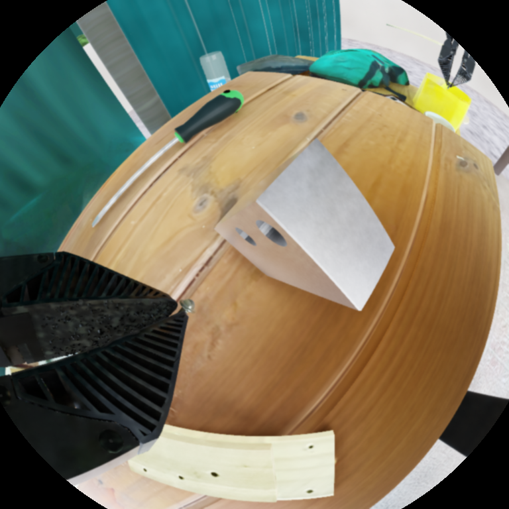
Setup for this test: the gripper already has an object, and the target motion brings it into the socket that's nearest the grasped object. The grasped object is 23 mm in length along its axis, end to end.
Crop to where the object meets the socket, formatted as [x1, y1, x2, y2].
[170, 200, 310, 340]
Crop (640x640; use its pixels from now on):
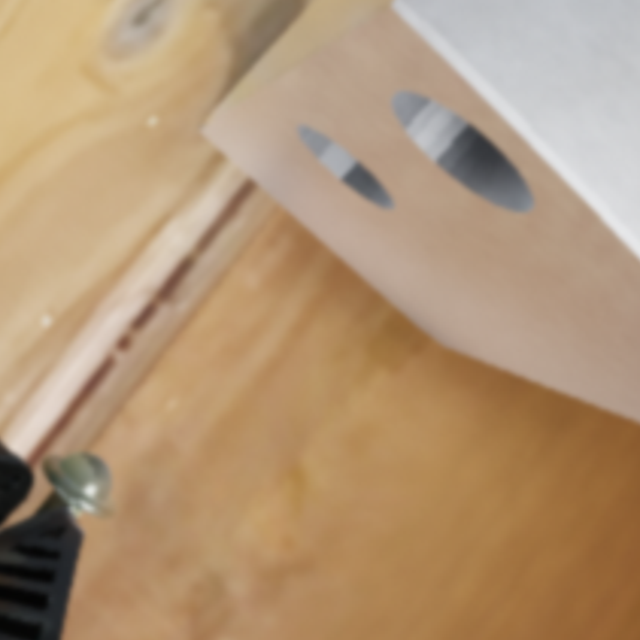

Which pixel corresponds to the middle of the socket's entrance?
(345, 167)

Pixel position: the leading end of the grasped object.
(100, 459)

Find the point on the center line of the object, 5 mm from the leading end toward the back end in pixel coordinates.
(68, 500)

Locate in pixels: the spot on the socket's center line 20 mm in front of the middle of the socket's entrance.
(195, 345)

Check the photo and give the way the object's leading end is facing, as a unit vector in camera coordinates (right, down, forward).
[0.62, -0.77, 0.14]

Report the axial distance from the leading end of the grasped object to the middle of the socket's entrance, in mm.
33.7 mm

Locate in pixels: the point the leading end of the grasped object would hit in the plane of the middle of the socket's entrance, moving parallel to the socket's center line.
(338, 173)

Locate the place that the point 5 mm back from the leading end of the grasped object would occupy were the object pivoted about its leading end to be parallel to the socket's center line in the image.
(67, 500)

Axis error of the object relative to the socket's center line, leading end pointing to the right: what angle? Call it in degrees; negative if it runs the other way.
-1

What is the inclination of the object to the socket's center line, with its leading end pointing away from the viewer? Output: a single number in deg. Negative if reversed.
-1

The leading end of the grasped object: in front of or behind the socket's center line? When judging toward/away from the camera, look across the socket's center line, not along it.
behind
